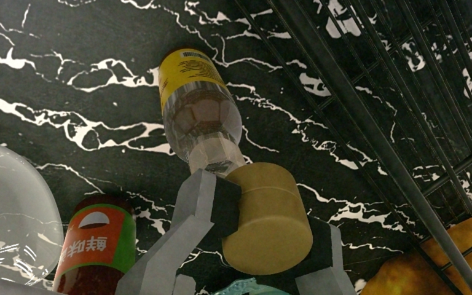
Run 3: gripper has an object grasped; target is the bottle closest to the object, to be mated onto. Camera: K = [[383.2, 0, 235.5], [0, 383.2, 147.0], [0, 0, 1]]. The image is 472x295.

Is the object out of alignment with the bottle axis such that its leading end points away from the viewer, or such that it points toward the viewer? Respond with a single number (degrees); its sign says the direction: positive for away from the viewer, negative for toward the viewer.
-7
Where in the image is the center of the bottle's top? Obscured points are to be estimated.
(221, 182)
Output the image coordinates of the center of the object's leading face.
(256, 192)
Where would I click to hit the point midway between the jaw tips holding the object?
(262, 201)
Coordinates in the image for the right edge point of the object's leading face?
(295, 181)
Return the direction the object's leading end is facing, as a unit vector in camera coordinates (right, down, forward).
[-0.10, -0.60, 0.79]
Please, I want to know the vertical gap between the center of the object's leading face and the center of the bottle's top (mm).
14 mm
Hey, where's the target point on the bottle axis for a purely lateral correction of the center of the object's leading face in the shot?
(228, 202)
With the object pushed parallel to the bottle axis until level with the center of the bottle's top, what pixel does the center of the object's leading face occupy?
(248, 172)
